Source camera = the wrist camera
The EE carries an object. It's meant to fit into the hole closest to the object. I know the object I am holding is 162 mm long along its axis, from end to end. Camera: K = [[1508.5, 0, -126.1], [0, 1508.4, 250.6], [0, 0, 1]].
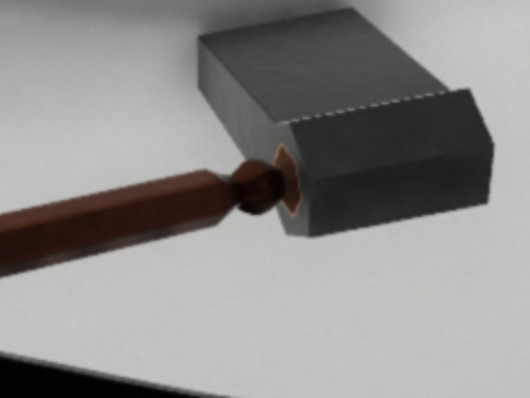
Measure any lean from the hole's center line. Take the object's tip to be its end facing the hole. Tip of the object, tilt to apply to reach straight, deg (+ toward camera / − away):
22°
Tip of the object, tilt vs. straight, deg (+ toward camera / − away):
-22°
